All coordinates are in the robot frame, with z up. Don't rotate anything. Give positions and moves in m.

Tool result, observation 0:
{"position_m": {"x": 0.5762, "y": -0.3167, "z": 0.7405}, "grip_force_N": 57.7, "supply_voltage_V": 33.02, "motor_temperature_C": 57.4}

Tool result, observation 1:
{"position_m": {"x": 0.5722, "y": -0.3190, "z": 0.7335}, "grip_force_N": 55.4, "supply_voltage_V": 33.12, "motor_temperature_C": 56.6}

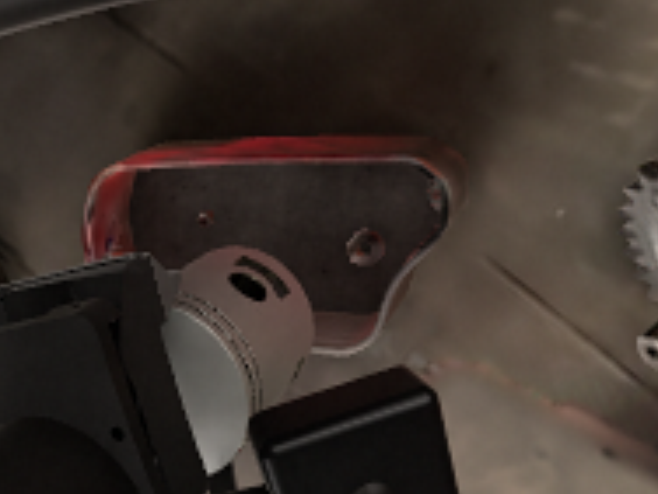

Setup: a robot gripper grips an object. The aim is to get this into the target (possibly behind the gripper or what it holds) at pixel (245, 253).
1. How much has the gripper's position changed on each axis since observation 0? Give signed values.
{"x": -0.0040, "y": -0.0023, "z": -0.0070}
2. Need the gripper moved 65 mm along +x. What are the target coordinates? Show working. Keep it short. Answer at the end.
Now at {"x": 0.5722, "y": -0.3190, "z": 0.7335}
Move by {"x": 0.0650, "y": 0.0000, "z": 0.0000}
x: 0.5722 + 0.0650 = 0.6372
y: -0.3190 + 0.0000 = -0.3190
z: 0.7335 + 0.0000 = 0.7335
Answer: {"x": 0.6372, "y": -0.3190, "z": 0.7335}
